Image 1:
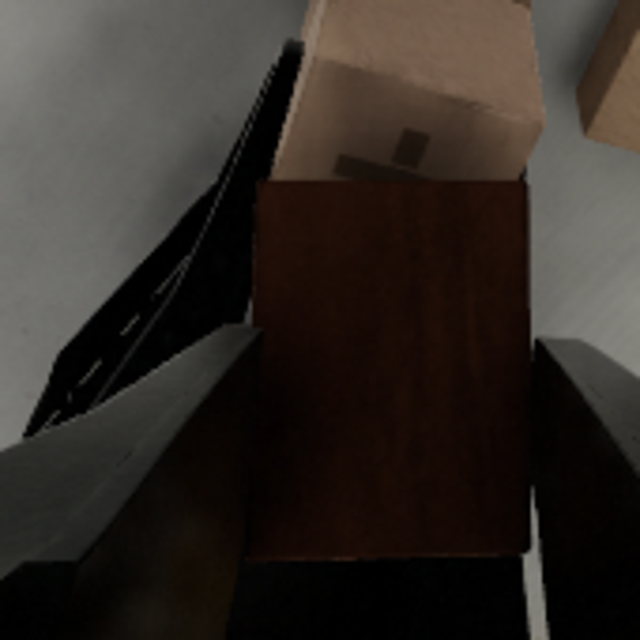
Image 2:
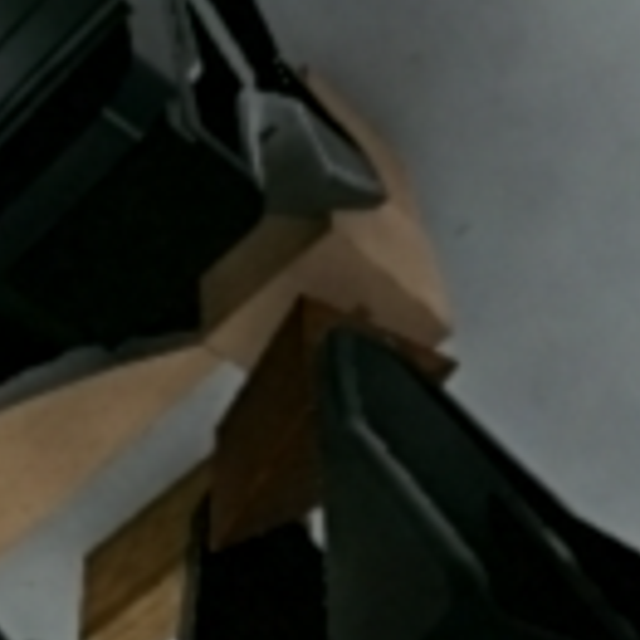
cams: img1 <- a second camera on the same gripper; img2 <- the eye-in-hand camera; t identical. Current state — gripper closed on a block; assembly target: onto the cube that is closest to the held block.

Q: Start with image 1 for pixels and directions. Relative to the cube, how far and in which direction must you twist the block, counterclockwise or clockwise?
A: Twist it 18° clockwise.

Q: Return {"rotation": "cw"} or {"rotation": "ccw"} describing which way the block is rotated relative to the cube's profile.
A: {"rotation": "ccw"}

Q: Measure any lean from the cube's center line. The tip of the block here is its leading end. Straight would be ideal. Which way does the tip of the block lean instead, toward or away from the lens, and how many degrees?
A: Toward the lens, 3°

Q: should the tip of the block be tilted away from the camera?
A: yes

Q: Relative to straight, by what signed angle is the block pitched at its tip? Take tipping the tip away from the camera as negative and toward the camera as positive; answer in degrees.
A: +3°
